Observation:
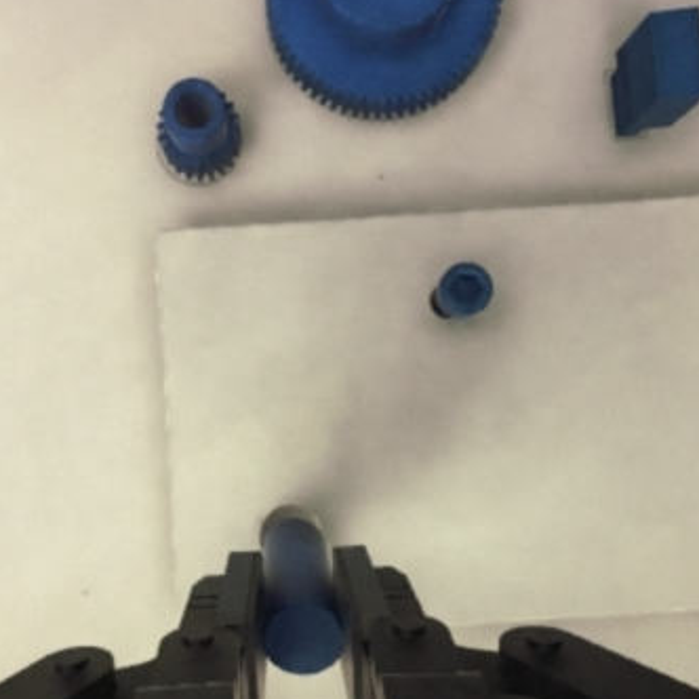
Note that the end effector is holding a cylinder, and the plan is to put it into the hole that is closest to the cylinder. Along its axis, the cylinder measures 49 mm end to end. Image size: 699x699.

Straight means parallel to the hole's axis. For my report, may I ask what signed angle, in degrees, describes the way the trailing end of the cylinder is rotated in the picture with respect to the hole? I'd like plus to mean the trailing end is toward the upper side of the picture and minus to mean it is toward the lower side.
-13°
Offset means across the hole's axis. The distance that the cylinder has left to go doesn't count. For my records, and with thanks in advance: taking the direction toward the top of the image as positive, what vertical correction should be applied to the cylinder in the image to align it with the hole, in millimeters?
+1.9 mm
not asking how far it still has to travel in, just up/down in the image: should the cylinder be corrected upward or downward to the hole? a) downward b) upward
b
